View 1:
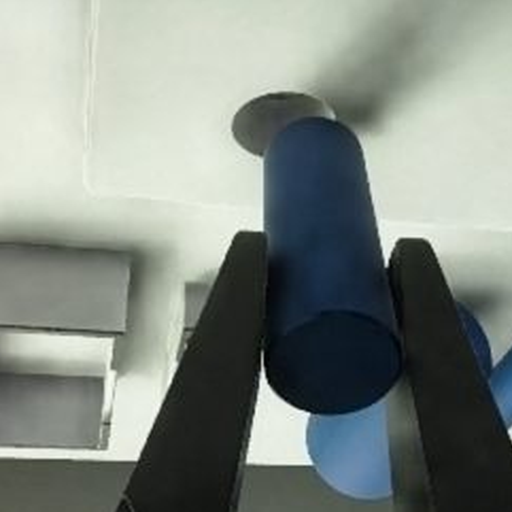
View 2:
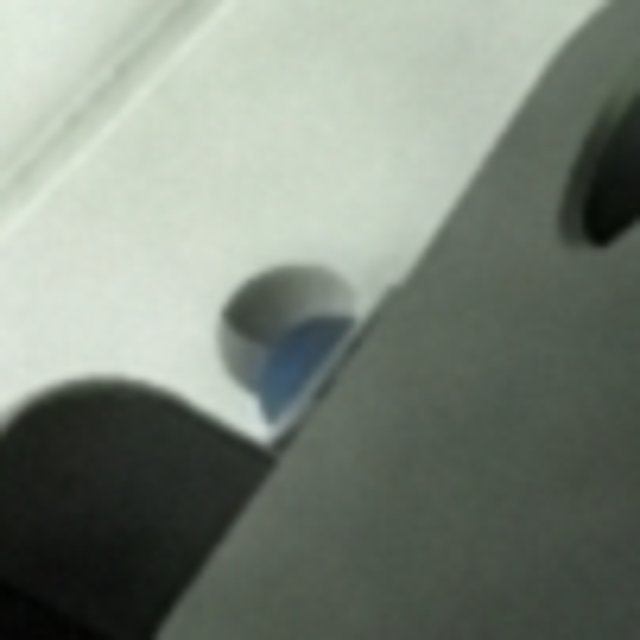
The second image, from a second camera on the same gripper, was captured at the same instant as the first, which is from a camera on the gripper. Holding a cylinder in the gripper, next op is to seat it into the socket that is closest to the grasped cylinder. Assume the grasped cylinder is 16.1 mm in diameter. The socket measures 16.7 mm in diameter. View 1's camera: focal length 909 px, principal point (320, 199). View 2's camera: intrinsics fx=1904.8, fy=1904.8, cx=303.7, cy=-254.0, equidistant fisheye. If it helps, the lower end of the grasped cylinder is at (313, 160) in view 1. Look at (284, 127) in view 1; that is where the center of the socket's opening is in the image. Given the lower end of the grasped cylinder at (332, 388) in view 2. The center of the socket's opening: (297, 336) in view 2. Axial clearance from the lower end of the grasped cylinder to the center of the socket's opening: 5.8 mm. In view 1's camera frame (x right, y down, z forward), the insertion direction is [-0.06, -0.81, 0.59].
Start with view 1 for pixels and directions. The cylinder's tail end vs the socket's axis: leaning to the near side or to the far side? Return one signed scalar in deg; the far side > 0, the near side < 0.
-23

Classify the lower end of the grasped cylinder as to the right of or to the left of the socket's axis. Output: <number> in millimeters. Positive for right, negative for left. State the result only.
4

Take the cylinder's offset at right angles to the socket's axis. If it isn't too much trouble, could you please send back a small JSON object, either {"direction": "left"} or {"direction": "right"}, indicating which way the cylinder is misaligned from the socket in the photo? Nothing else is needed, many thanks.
{"direction": "right"}

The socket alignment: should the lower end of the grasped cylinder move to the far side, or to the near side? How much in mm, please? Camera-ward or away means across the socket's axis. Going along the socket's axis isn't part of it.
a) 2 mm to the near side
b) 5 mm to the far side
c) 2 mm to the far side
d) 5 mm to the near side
a
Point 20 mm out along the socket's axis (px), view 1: (288, 229)
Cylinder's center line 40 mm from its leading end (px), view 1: (328, 317)
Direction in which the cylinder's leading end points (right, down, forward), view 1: [-0.05, -0.52, 0.85]
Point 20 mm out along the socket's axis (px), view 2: (314, 425)
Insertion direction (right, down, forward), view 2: [-0.09, -0.15, 0.99]
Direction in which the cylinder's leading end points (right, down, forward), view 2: [-0.27, 0.19, 0.94]
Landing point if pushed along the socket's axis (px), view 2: (326, 364)
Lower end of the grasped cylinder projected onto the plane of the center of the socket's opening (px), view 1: (311, 132)

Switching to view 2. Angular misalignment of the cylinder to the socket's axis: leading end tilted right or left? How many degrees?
Left, 14°
